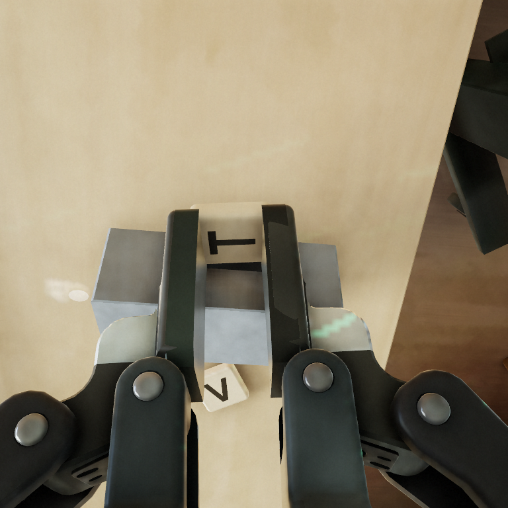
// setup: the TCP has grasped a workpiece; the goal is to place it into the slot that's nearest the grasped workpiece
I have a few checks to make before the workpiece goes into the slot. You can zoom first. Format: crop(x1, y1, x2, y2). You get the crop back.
crop(130, 130, 310, 310)
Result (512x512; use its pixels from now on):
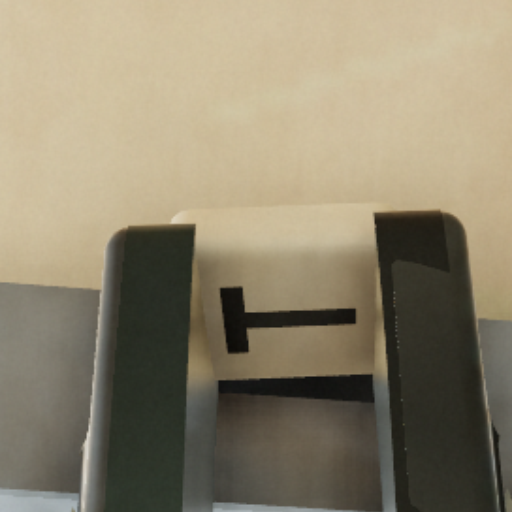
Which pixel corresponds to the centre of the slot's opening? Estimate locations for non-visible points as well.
(277, 366)
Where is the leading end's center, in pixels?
(293, 363)
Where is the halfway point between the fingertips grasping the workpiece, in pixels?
(289, 288)
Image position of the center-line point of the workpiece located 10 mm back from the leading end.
(289, 293)
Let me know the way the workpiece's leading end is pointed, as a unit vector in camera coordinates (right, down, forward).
[0.00, 0.60, 0.80]
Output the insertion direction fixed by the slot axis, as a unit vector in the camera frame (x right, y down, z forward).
[-0.11, 0.60, 0.79]
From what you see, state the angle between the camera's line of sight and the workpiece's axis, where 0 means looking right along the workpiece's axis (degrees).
37
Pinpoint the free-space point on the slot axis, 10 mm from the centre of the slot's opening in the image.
(285, 301)
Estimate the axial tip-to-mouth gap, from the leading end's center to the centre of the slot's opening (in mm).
7
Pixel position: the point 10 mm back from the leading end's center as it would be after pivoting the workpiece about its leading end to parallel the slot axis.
(303, 293)
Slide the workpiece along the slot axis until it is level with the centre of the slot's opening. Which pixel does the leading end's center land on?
(287, 406)
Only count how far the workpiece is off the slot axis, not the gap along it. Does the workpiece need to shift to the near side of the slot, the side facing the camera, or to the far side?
far
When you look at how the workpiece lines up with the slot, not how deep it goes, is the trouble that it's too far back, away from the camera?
No
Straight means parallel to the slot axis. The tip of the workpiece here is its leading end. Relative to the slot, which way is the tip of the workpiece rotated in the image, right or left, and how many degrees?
Right, 7 degrees
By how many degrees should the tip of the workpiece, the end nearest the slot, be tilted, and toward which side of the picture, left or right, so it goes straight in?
7° to the left
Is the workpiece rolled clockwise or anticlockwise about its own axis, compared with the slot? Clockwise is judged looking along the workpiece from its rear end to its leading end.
anticlockwise
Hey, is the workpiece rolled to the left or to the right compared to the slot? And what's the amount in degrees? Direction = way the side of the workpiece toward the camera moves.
3° right
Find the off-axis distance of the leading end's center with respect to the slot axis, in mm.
5
